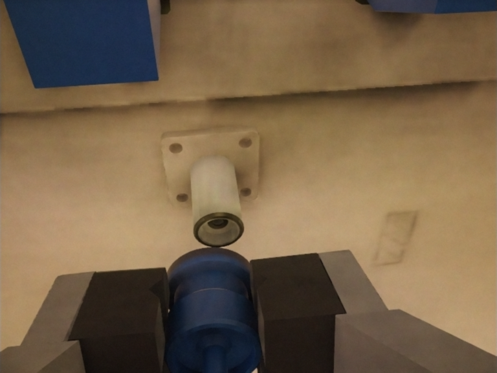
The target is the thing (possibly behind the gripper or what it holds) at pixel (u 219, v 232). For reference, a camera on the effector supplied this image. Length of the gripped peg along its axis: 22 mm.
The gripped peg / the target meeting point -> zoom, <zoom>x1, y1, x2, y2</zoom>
<zoom>60, 133, 300, 373</zoom>
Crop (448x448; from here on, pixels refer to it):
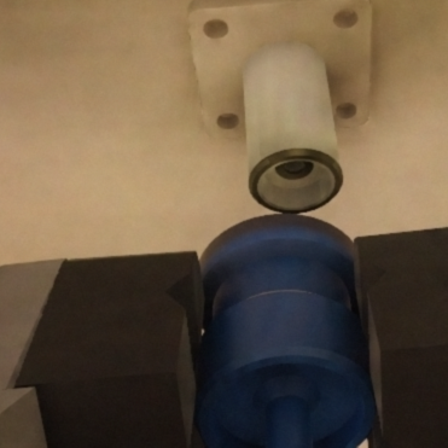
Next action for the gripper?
Swing the gripped peg's back end 12.5 deg farther from the camera, pivoting on its leading end. Shift the gripped peg 2.1 mm right and 3.8 mm closer to the camera. Then slide it straight on.
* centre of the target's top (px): (296, 185)
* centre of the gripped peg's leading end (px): (280, 276)
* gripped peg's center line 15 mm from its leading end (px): (287, 419)
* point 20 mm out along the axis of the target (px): (318, 394)
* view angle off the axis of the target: 49.1 deg
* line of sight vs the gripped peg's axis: 42.2 deg
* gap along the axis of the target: 6.7 mm
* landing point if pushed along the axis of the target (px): (275, 215)
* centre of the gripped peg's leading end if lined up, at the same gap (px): (302, 246)
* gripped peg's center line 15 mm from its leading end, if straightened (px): (294, 444)
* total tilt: 12.6 deg
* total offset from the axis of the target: 4.4 mm
